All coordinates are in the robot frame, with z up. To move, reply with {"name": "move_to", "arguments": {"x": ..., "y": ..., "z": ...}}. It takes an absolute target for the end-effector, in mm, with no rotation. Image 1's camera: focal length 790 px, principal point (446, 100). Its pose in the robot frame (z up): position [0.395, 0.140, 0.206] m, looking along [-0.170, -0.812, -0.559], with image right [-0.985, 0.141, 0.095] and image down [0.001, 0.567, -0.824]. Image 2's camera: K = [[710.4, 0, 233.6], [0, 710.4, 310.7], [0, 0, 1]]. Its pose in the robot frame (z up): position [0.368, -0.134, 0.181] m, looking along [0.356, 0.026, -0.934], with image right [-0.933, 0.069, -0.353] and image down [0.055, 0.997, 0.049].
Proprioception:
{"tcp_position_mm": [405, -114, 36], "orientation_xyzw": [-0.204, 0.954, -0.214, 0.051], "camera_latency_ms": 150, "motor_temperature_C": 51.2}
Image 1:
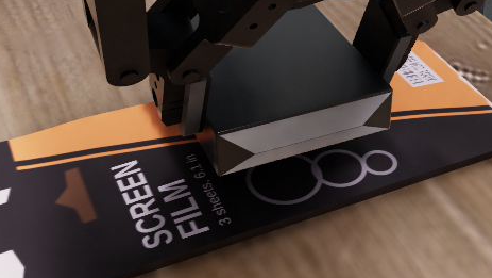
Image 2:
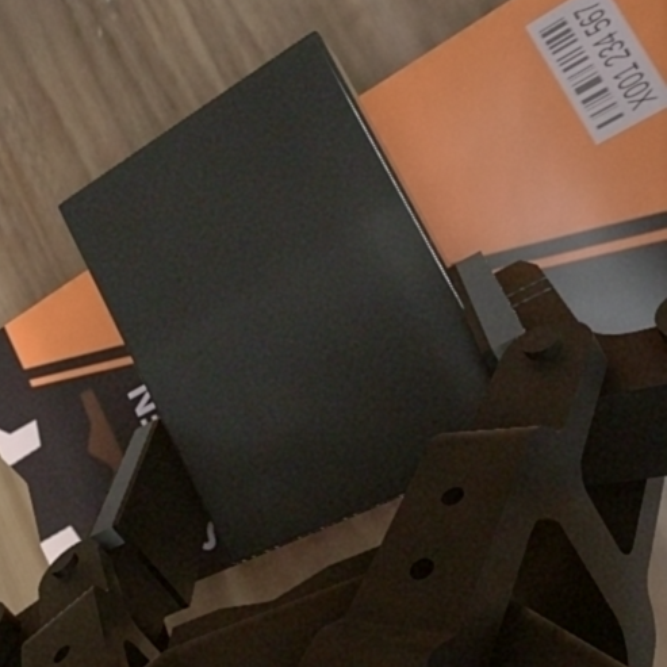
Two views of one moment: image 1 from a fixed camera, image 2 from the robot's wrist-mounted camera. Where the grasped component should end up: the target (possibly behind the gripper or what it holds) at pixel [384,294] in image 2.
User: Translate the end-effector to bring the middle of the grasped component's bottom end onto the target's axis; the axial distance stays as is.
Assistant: {"name": "move_to", "arguments": {"x": 388, "y": -115, "z": 36}}
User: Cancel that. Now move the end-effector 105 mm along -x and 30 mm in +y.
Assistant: {"name": "move_to", "arguments": {"x": 300, "y": -84, "z": 36}}
